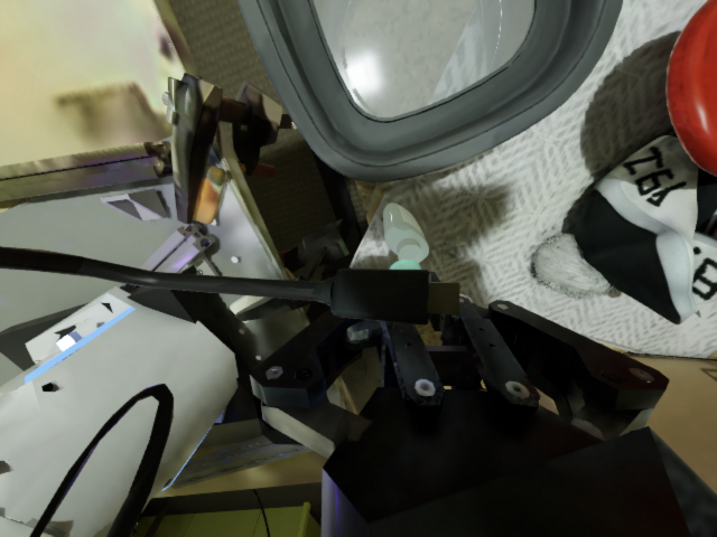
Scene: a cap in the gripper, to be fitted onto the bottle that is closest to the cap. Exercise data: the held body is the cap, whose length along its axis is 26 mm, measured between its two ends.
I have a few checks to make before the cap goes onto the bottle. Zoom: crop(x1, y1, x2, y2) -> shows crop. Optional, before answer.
crop(360, 200, 480, 320)
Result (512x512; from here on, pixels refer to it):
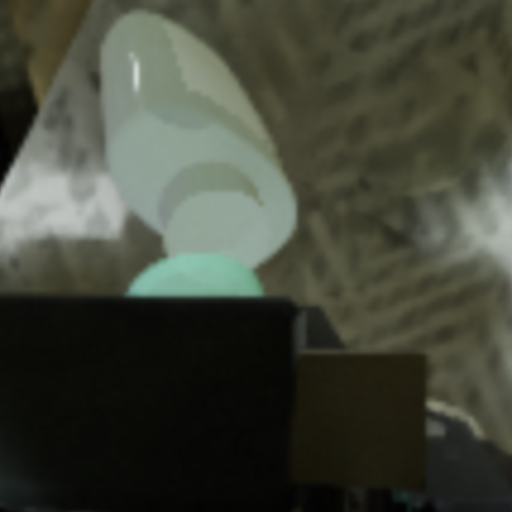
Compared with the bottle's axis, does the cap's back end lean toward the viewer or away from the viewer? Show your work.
If it were straight, the cap would be seen about 28° from end-on
It's seen about 44° from end-on
Its back end leans 44 - 28 = 16° away from the viewer, so its leading end points toward the viewer
Final answer: away
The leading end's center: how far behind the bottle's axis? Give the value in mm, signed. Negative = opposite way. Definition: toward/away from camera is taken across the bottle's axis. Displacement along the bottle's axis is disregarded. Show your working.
Leading end at [192, 304], bottle at [217, 238]
Gap along the axis ≈ 10.6 mm
Pushed straight on, it lands at [186, 275]
Its miss has a component of 29.5 px away from the viewer
Scale that way ≈ 5.33 px/mm
Offset = 29.5 / 5.33 = 5.5 mm
Final answer: 5.5
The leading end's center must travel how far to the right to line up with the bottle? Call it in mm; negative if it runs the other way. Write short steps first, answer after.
Leading end at [192, 304], bottle at [217, 238]
Gap along the axis ≈ 10.6 mm
Pushed straight on, it lands at [186, 275]
Its miss has a component of 38.4 px to the left
Scale that way ≈ 6.03 px/mm
Offset = 38.4 / 6.03 = 6.4 mm
Final answer: 6.4
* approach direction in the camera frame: [0.06, -0.45, 0.89]
